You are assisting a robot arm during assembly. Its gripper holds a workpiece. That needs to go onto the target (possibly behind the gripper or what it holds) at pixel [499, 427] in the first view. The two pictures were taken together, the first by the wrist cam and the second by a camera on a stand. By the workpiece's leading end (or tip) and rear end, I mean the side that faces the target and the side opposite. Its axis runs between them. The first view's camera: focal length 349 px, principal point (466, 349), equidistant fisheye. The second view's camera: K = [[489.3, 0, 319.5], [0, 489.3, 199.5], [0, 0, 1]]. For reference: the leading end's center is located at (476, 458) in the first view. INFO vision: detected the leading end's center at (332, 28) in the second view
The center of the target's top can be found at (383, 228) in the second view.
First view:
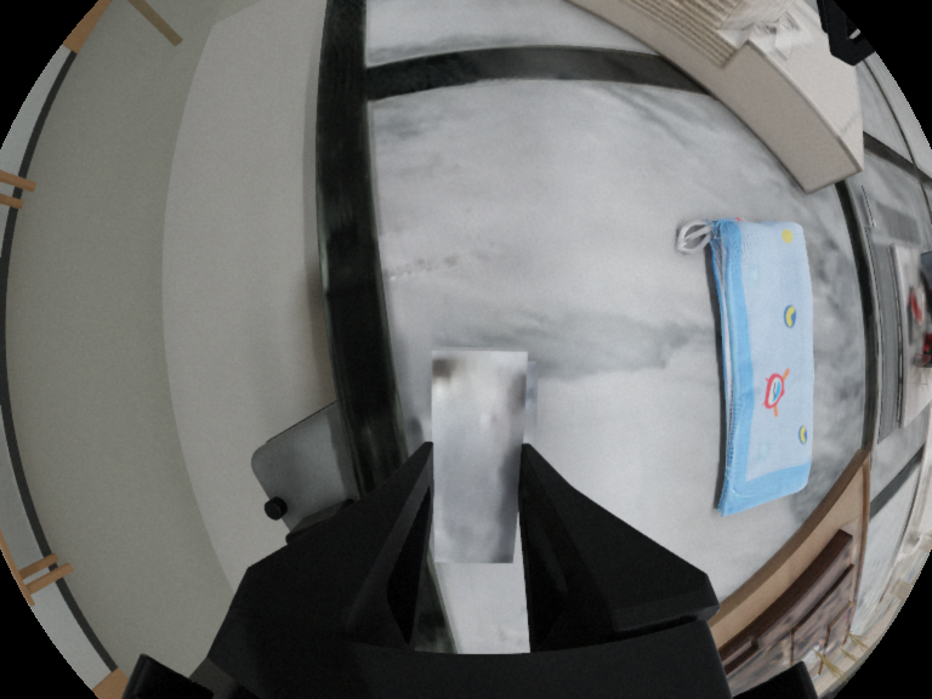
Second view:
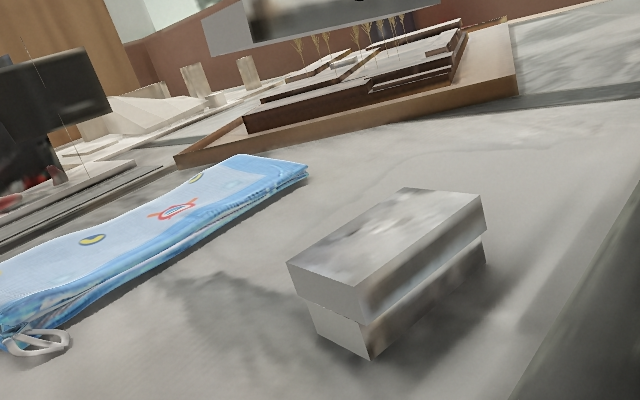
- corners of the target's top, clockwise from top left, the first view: (460, 362), (538, 361), (535, 485), (461, 486)
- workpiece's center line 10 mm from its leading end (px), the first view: (476, 470)
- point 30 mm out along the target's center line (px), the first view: (504, 440)
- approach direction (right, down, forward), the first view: [0.02, -0.02, 1.00]
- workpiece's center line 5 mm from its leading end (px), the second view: (328, 13)
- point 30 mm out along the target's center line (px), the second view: (364, 164)
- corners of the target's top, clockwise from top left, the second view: (284, 262), (403, 186), (481, 194), (353, 287)
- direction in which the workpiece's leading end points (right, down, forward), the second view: [0.23, 0.93, 0.29]
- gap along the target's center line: 0.085 m
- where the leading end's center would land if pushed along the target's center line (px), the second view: (393, 243)
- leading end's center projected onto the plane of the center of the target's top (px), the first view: (475, 412)

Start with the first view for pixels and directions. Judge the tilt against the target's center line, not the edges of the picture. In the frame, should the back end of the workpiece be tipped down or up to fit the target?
up

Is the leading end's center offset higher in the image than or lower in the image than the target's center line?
higher

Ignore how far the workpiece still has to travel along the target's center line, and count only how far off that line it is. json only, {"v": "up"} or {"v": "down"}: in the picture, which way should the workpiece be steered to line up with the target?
{"v": "down"}

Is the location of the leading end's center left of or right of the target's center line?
left

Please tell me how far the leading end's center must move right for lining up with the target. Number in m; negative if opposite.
0.015

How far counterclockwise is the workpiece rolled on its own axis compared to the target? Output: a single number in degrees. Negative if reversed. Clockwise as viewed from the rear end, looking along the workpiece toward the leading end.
-1
